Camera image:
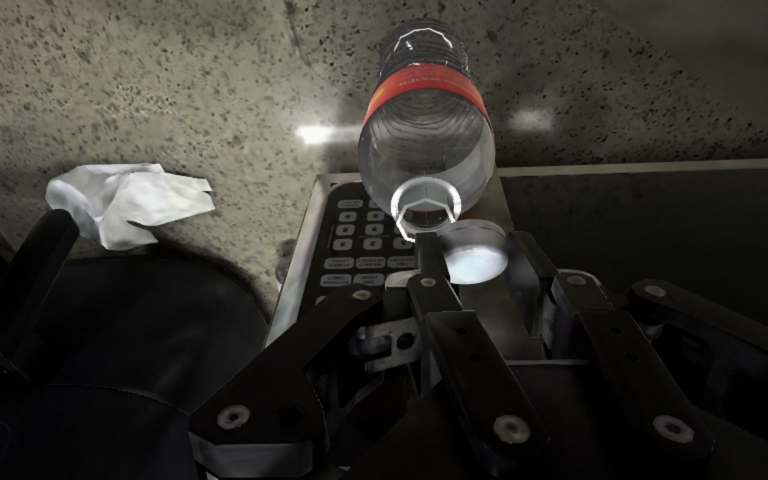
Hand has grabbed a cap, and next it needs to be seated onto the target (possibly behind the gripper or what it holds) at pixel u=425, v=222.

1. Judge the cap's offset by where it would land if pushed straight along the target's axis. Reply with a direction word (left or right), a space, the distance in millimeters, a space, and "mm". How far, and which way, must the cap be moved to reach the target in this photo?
left 15.0 mm

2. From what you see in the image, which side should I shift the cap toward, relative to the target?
The left

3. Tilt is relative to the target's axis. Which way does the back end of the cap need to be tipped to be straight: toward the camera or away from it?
The back end needs to be tipped toward the camera.

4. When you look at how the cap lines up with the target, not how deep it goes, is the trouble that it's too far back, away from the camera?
Yes

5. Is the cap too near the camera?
No
